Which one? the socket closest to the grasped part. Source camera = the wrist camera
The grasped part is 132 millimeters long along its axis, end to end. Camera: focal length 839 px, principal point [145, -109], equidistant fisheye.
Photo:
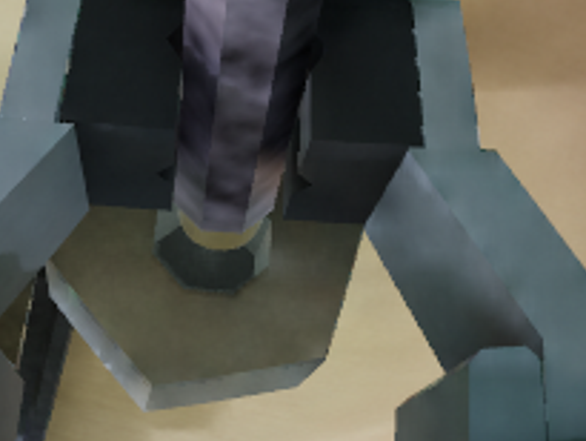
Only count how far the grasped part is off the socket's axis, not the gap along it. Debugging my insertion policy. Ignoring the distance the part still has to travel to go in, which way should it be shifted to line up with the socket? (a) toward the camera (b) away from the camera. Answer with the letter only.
b
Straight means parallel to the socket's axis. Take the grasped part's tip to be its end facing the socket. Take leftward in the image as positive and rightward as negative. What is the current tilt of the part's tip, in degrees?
-4°
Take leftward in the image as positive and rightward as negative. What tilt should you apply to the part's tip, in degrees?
4°
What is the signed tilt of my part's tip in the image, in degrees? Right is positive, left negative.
4°
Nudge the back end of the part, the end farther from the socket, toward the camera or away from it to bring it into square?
Toward the camera
